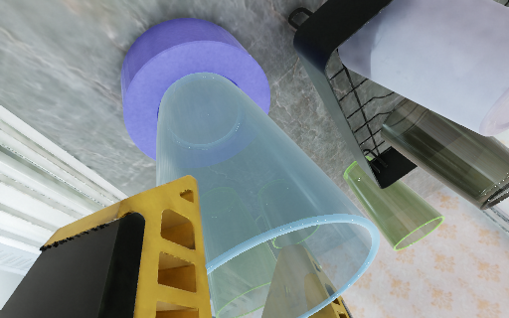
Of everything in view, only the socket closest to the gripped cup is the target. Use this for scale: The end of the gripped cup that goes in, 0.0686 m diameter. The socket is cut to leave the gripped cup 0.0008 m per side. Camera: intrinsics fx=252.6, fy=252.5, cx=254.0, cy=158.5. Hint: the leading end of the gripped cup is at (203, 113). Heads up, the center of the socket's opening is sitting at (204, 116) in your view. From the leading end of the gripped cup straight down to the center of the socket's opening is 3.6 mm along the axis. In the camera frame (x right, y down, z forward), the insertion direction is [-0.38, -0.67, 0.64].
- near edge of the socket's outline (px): (187, 77)
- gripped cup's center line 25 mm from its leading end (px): (210, 130)
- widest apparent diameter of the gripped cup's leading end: 85 px
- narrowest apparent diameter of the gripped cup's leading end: 76 px
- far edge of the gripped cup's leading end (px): (217, 144)
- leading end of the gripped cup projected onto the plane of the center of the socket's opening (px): (202, 110)
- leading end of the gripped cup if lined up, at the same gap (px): (206, 118)
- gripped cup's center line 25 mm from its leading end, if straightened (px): (212, 133)

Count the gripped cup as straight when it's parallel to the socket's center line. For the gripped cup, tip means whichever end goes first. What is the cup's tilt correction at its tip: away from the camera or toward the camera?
The tip needs 6° toward the camera.

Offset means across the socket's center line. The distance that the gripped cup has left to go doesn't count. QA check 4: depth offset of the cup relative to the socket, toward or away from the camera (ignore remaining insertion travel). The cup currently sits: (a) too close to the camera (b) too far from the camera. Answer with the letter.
a

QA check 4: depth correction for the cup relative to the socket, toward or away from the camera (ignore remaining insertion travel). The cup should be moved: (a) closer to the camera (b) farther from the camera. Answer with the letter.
b
